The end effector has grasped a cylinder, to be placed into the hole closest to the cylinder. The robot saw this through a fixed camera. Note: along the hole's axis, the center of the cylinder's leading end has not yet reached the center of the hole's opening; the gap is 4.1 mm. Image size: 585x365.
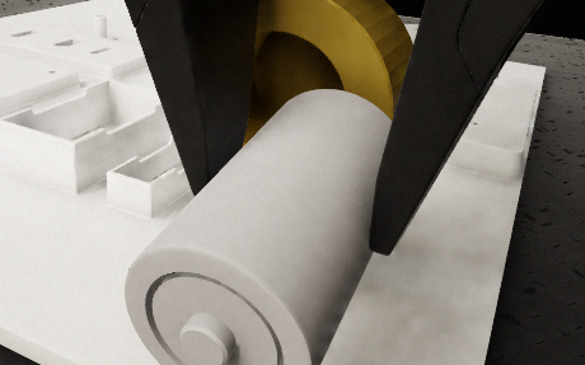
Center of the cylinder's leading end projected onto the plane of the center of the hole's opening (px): x=343, y=148

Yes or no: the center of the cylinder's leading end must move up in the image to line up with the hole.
Yes

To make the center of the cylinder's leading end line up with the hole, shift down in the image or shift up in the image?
Up
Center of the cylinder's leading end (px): x=337, y=154
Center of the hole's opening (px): x=278, y=102
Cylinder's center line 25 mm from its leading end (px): x=295, y=214
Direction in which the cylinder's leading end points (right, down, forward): [0.43, -0.46, 0.78]

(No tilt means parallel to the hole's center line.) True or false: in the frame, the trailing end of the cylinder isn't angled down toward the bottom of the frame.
False
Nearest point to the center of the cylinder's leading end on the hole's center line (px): x=271, y=107
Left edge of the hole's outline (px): x=216, y=93

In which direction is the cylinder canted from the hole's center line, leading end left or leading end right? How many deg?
1° left
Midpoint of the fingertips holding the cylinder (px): x=282, y=219
